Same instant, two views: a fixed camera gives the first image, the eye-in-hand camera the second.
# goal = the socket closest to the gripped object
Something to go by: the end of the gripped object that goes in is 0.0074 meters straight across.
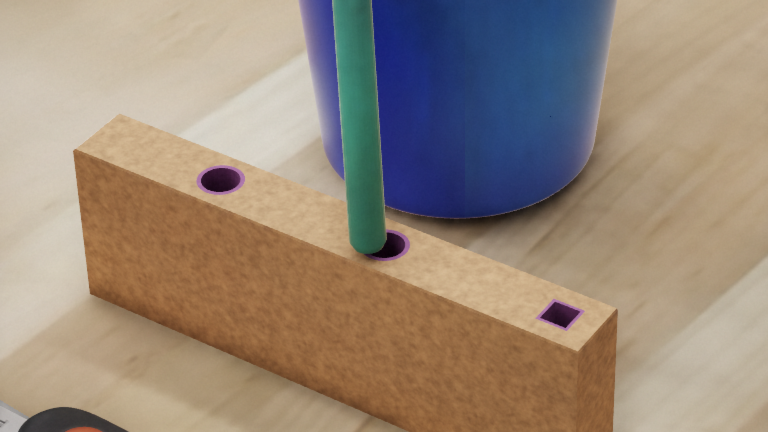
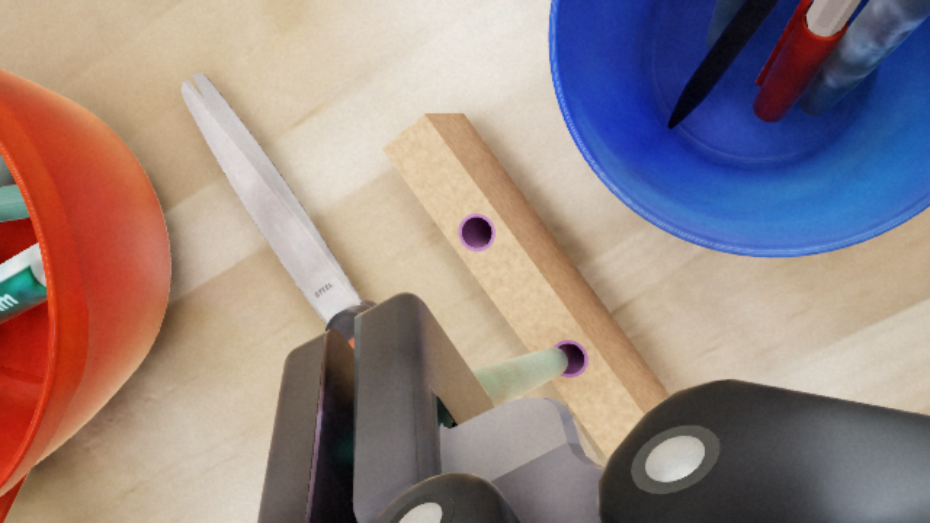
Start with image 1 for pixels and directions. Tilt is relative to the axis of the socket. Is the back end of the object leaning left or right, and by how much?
Left, 2°
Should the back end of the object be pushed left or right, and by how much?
Right, 2°
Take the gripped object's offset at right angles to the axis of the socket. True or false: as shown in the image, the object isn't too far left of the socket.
False
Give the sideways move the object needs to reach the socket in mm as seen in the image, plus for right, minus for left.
+3 mm
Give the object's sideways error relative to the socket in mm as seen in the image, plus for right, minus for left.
-3 mm
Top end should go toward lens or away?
toward
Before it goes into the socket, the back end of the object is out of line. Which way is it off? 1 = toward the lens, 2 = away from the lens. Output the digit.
2
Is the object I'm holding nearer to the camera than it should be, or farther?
It's nearer than it should be.
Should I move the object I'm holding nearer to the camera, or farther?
I should move it farther.
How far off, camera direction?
2 mm too close to the camera.
